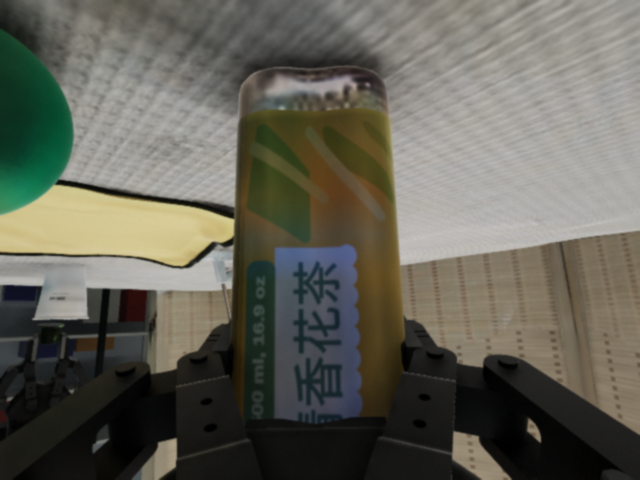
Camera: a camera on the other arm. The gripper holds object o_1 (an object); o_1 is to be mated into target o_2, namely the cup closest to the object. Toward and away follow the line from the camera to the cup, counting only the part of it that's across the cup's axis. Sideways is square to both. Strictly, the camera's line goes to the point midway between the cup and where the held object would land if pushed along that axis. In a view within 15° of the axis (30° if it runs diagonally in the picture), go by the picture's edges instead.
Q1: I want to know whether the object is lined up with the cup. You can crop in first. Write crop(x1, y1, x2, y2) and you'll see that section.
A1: crop(0, 260, 130, 390)
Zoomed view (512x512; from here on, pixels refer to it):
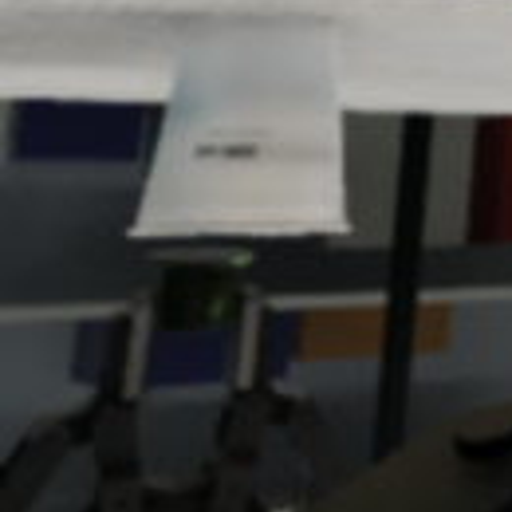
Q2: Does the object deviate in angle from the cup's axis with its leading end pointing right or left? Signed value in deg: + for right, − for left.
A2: +1
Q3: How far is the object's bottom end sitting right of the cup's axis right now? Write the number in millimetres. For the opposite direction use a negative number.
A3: -13
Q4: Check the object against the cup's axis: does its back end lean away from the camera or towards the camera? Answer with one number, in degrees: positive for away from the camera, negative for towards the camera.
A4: +10
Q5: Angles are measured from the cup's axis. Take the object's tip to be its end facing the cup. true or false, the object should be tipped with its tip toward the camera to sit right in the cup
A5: false
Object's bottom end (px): [201, 254]
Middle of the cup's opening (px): [243, 232]
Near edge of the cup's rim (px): [244, 231]
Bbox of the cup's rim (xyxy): [137, 230, 342, 234]
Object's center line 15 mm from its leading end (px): [196, 292]
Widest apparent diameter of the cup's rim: 205 px
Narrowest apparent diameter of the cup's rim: 2 px
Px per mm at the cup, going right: 3.0
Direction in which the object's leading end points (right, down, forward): [0.08, -0.99, 0.07]
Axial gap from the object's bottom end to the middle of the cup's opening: 8 mm
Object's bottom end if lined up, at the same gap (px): [240, 253]
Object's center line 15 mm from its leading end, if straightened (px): [196, 293]
